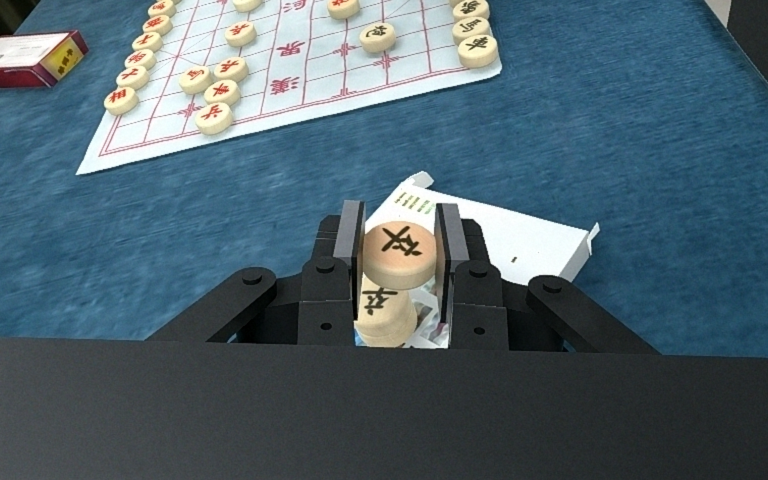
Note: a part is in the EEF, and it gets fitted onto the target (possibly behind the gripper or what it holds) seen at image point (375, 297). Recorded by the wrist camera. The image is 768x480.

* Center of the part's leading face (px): [398, 265]
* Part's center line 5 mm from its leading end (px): [399, 254]
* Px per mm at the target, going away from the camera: 2.0
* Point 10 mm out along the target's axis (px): [368, 282]
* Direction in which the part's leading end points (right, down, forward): [-0.01, 0.75, 0.66]
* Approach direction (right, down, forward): [0.25, 0.65, 0.72]
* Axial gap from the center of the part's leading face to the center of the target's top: 32 mm
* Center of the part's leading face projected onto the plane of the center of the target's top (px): [418, 317]
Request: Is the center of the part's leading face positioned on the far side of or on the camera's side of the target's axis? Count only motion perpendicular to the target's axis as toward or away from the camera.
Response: Camera's side
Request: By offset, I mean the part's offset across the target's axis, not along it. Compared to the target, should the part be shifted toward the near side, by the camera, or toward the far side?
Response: Toward the far side, 17 mm.
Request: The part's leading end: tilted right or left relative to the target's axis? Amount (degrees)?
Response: Left, 16°
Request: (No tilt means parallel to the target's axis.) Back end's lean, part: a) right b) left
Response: a
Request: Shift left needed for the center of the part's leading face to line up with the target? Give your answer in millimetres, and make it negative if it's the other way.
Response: +12
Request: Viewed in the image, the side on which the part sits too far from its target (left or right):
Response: Right
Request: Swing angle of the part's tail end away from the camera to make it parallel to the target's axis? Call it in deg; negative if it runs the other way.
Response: -2
